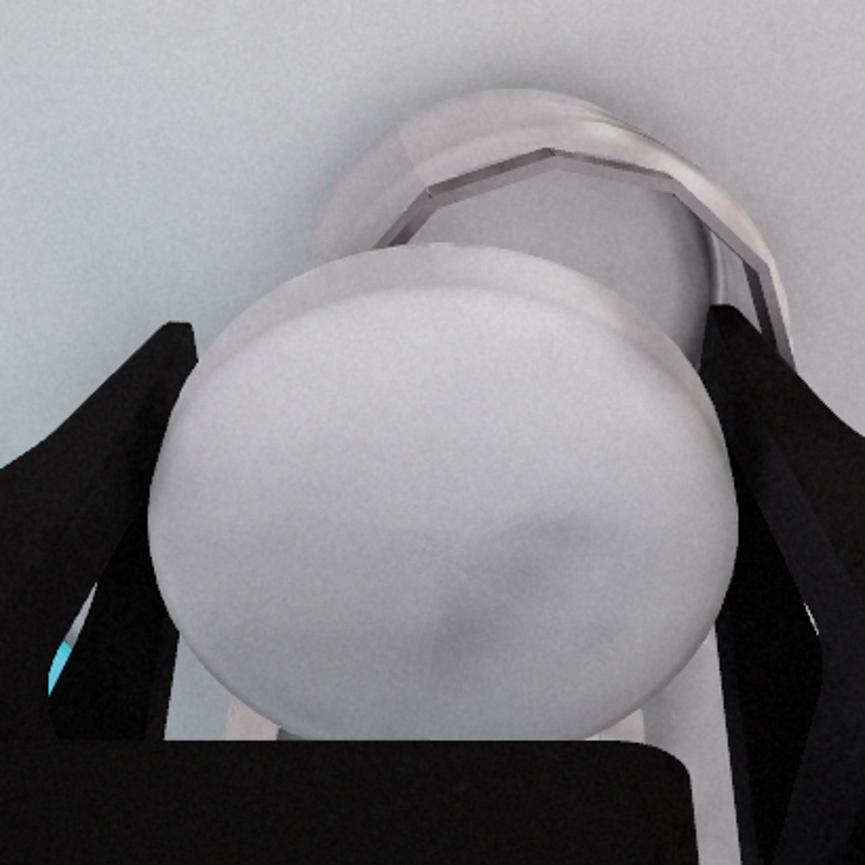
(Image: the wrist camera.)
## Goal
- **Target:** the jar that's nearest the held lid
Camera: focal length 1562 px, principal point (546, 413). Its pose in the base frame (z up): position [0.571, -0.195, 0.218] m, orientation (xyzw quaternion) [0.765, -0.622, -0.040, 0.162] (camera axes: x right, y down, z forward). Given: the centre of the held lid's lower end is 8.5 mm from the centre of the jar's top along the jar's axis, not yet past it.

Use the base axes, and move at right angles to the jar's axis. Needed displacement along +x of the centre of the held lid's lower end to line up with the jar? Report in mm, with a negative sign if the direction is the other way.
11
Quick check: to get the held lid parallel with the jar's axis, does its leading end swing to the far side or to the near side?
Far side
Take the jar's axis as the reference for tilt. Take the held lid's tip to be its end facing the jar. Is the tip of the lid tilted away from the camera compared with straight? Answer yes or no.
no
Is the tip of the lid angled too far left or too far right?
Too far right
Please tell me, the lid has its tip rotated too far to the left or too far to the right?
Too far to the right.
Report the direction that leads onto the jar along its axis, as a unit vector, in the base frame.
[0.00, 0.00, -1.00]
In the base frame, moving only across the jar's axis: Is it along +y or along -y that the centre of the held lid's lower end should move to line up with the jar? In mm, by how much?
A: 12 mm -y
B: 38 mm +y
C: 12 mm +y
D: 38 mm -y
A
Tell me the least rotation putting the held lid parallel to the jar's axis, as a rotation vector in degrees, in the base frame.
[3, 15, 0]
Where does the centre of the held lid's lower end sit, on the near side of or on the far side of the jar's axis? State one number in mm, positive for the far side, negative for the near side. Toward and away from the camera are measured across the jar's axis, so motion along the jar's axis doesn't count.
3
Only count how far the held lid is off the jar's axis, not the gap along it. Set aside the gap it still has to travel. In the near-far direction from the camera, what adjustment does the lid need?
Move it nearer the camera.
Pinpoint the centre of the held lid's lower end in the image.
(447, 497)
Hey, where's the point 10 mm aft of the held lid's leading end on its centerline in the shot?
(445, 553)
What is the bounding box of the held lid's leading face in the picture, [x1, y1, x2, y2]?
[161, 244, 727, 707]
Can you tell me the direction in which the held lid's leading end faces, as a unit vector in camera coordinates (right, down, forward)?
[-0.03, -0.53, 0.85]
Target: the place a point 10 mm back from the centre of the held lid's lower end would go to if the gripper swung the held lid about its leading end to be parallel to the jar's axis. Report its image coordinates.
(455, 531)
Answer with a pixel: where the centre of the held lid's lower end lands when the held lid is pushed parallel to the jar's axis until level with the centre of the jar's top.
(441, 471)
